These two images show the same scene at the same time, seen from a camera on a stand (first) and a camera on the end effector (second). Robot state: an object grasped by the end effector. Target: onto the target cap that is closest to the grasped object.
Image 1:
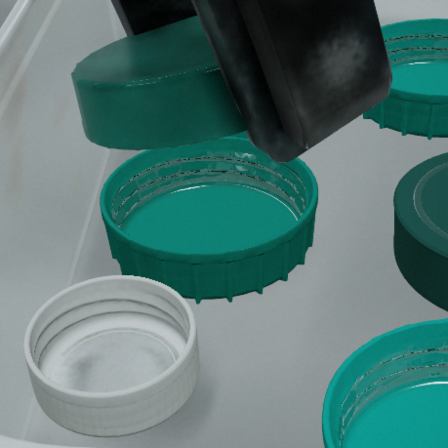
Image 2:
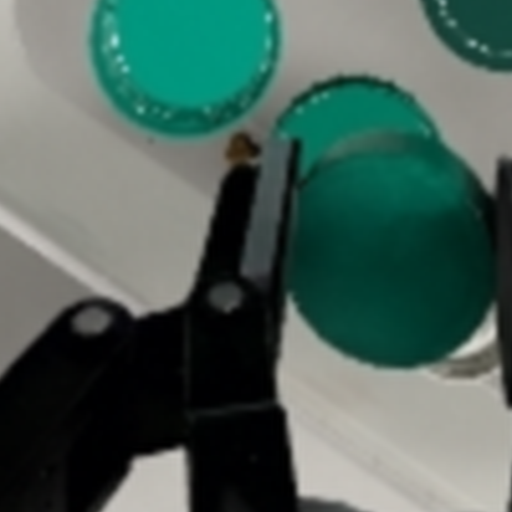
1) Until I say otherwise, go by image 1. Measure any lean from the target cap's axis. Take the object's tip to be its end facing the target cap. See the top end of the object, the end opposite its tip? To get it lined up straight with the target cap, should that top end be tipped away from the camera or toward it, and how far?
Toward the camera, 11.2 degrees.
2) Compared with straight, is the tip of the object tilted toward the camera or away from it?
The tip is tilted 11.2° toward the camera.
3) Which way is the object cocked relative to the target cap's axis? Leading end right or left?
right
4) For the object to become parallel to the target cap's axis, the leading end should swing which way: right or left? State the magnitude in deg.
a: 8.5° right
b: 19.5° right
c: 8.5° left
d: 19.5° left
c
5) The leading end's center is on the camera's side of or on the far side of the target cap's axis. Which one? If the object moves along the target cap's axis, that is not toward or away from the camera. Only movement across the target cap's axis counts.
camera's side
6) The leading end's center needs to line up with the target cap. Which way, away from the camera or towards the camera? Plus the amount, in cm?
away, 0.77 cm
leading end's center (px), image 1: (206, 101)
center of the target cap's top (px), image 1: (207, 188)
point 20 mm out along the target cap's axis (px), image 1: (200, 93)
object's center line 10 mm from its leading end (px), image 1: (192, 42)
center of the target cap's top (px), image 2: (354, 177)
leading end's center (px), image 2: (395, 235)
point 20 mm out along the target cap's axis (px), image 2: (357, 215)
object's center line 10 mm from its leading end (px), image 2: (385, 260)
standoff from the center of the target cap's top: 2.23 cm
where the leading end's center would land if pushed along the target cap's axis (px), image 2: (387, 191)
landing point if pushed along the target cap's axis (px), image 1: (213, 211)
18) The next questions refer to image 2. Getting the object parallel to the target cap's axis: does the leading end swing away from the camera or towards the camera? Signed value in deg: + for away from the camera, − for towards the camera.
0.3
